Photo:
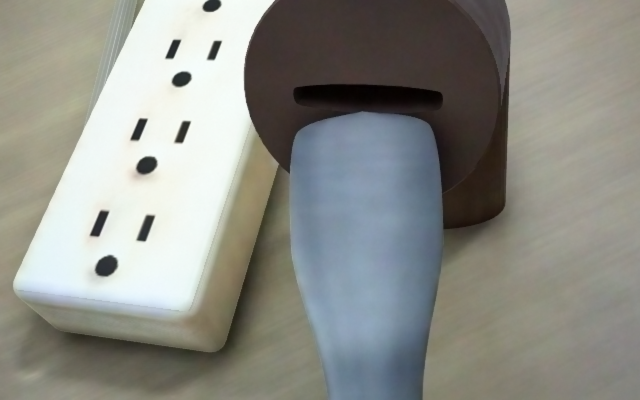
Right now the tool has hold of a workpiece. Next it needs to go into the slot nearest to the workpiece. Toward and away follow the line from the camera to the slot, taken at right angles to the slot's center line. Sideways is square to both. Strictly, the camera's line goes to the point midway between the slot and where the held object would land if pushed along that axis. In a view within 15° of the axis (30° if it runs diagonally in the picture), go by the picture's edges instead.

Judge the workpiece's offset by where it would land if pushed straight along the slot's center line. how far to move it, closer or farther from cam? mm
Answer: closer, 1.9 mm
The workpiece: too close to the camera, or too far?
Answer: Too far
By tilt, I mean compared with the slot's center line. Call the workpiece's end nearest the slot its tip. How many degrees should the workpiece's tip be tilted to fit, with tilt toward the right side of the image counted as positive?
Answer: 12.0°
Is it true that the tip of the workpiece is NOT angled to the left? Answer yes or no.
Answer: no
